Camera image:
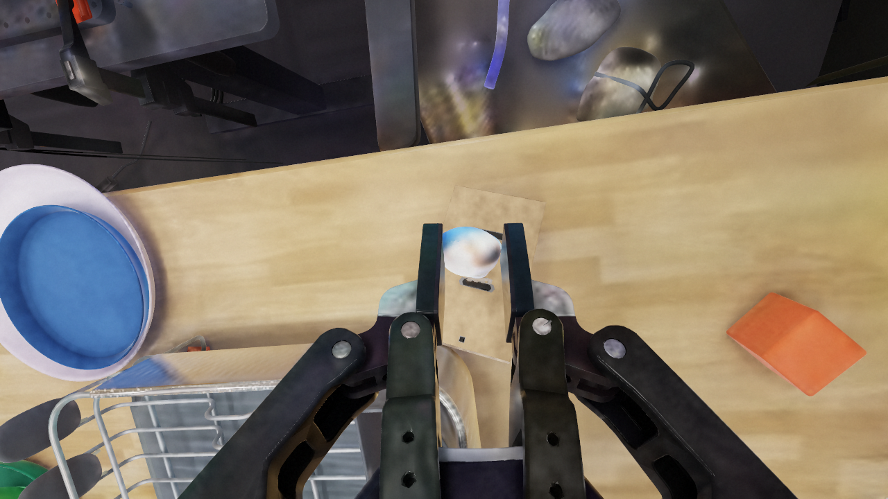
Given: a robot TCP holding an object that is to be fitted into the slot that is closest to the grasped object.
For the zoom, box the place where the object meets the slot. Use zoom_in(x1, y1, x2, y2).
zoom_in(440, 200, 540, 300)
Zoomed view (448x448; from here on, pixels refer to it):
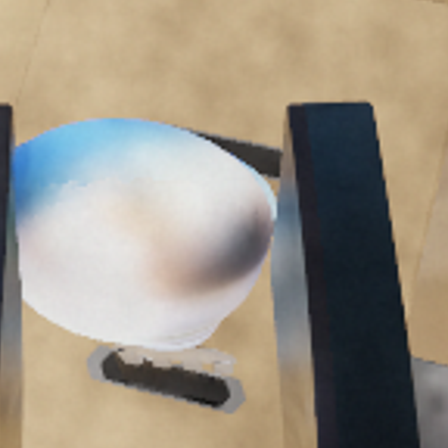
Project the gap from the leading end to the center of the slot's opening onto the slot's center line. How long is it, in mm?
Hard to tell when looking along the axis: probably 0 to 22 mm. A look from the side would help.
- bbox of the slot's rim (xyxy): [100, 353, 230, 405]
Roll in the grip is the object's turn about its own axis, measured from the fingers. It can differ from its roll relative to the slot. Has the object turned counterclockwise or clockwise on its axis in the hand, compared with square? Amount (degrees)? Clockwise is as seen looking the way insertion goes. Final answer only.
clockwise, 8°
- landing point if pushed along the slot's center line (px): [181, 377]
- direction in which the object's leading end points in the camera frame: [0.12, 0.18, 0.98]
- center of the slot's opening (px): [165, 379]
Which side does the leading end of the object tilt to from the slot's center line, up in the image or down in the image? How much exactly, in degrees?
up, 8°
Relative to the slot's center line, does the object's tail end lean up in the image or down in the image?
down
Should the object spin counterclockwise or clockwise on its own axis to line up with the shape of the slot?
clockwise
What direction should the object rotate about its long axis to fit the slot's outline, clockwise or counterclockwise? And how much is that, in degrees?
clockwise, 8°
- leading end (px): [178, 364]
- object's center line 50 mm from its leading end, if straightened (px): [154, 273]
